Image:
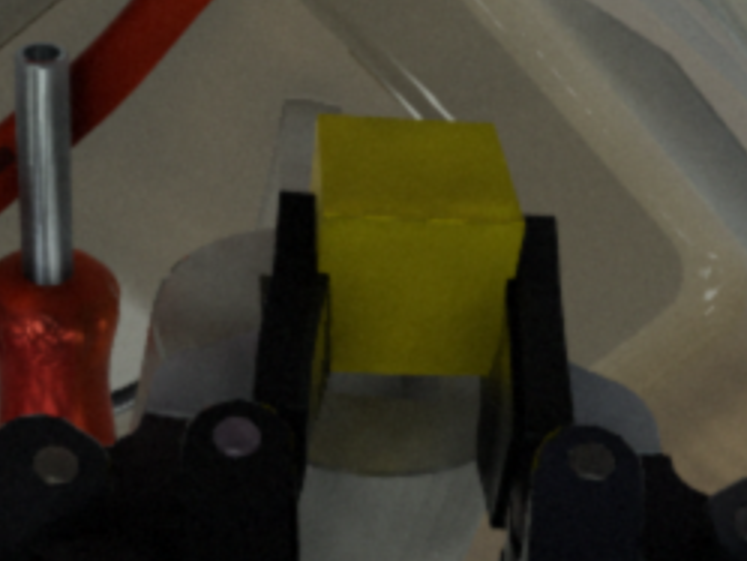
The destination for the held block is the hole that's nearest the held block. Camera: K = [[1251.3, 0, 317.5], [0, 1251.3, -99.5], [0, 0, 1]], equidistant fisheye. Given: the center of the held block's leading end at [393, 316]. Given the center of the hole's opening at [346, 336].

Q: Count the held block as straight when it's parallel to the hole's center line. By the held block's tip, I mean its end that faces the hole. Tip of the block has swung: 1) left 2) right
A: 2
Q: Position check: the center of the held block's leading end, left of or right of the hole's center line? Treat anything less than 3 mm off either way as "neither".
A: Right
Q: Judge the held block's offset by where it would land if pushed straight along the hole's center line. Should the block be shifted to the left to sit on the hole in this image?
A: Yes
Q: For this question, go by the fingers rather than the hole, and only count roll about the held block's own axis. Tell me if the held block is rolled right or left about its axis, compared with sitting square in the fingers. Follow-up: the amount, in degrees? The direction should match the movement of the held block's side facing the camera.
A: 5° right
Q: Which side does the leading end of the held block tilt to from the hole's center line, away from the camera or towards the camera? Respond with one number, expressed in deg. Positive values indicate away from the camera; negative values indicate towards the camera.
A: 2
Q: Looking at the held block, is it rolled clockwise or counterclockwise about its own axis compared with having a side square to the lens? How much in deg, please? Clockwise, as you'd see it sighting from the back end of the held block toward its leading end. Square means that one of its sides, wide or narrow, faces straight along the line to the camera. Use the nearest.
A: 10° counterclockwise
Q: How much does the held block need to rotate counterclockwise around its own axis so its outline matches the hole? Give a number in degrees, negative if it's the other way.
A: 2
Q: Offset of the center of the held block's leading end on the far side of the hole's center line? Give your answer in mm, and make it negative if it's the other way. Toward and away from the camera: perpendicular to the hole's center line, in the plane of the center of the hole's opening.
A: -9.2
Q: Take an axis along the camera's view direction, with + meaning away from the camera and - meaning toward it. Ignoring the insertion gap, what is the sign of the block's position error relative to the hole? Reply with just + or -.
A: -
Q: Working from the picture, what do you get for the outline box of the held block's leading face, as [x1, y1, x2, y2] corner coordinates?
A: [302, 259, 494, 377]
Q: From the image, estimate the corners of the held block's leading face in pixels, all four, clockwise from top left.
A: [302, 259], [469, 266], [494, 377], [306, 372]
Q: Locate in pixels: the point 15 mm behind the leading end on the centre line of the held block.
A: [406, 229]
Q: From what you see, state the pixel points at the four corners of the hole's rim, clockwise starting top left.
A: [259, 273], [418, 294], [442, 403], [264, 384]
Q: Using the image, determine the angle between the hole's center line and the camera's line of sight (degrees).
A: 53
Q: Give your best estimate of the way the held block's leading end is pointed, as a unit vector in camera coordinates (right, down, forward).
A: [-0.09, 0.94, 0.33]
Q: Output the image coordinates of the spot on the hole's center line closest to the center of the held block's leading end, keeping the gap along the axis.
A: [366, 270]
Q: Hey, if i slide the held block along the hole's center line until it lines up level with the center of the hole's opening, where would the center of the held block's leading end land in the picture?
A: [372, 383]
